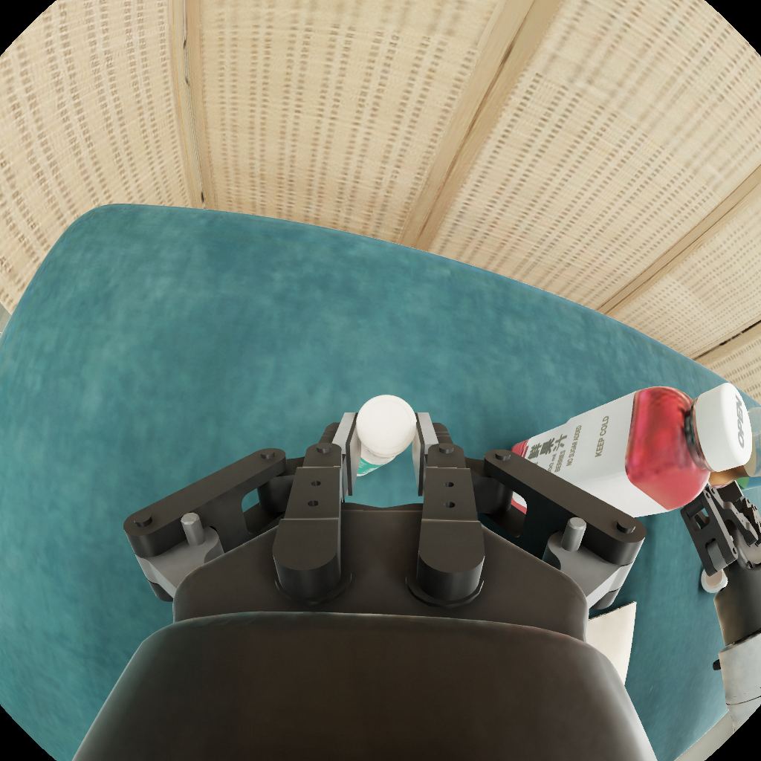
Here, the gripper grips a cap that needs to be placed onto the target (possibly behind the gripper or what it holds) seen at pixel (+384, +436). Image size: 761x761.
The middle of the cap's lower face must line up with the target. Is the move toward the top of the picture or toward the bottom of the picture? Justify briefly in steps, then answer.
Leading end at [386, 431], target at [384, 436]
Gap along the axis ≈ 3.8 mm
Pushed straight on, it lands at [384, 433]
Its miss has a component of 3.6 px toward the top of the picture
Scale that way ≈ 1.97 px/mm
Offset = 3.6 / 1.97 = 1.8 mm
Final answer: Down
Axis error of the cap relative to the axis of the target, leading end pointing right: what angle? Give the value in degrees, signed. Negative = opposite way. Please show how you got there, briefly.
Leading end at [386, 431]
20 mm back along its center line: [386, 426]
If it were straight, that would be at [397, 421]
The difference has a component of 10.6 px left
At about 2.27 px/mm, that's 10.6 / 2.27 = 4.7 mm
Its back end leans asin(4.7 / 20) = 14° that way, so its leading end points right
Final answer: 14
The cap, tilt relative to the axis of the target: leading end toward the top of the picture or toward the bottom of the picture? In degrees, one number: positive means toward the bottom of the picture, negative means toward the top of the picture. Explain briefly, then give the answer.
Leading end at [386, 431]
20 mm back along its center line: [386, 426]
If it were straight, that would be at [397, 421]
The difference has a component of 5.2 px toward the bottom of the picture
At about 2.26 px/mm, that's 5.2 / 2.26 = 2.3 mm
Its back end leans asin(2.3 / 20) = 7° that way, so its leading end points toward the top of the picture
Final answer: -7
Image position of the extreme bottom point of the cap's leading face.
[386, 457]
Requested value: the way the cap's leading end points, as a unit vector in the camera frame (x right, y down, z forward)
[0.02, 0.26, 0.97]
